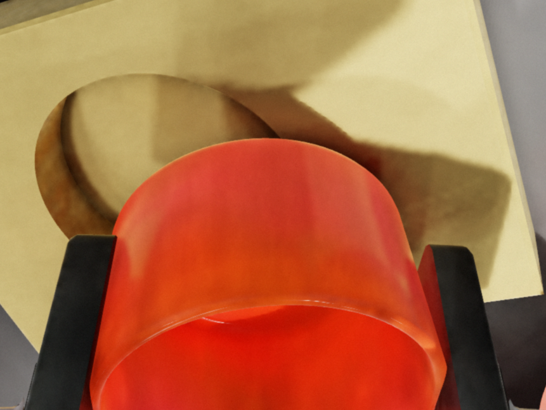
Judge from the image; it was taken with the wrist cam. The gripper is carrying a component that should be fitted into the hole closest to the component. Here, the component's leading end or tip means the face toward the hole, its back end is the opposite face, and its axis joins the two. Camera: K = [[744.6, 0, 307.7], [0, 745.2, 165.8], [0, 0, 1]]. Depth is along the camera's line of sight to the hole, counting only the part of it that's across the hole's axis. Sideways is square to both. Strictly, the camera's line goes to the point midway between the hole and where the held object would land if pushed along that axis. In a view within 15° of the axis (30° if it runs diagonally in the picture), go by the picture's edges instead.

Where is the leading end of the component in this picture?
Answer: (258, 239)
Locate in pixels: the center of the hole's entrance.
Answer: (170, 197)
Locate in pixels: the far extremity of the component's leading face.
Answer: (220, 321)
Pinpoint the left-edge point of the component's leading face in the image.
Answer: (119, 215)
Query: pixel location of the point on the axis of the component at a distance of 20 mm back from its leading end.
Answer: (265, 331)
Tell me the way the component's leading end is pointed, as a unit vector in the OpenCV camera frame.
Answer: [-0.10, -0.66, 0.74]
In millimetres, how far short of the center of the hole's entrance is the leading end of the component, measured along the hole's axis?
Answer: 7 mm
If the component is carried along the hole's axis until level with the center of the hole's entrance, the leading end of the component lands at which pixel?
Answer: (265, 215)
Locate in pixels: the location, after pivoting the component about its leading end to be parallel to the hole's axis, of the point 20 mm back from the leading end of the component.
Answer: (233, 322)
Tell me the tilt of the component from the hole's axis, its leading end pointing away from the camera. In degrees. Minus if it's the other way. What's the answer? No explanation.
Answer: -1
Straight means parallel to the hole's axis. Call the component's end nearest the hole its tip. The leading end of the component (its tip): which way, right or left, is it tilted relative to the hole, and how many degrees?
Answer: Left, 16°
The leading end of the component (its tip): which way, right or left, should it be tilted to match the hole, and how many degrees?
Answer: Right, 16°
